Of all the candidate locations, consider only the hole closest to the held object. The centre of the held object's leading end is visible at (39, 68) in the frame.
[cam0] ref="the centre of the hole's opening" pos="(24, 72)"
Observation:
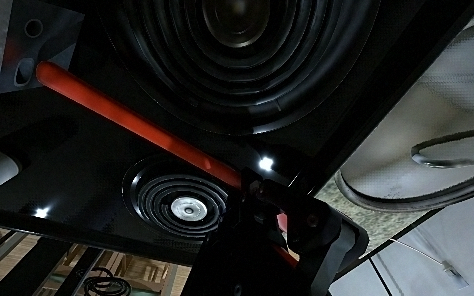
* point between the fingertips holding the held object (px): (245, 179)
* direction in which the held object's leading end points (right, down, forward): [-0.82, -0.51, -0.28]
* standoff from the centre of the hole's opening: 7 mm
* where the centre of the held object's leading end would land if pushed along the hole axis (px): (27, 62)

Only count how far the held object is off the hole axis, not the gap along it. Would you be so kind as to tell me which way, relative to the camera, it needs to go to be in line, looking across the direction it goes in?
Away from the camera

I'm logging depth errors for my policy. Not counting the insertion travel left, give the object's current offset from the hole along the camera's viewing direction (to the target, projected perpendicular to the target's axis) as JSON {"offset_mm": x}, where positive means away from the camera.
{"offset_mm": -3}

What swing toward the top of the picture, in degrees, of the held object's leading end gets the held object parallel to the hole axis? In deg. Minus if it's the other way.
-1

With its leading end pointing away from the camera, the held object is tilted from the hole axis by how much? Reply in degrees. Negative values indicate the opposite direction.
+1
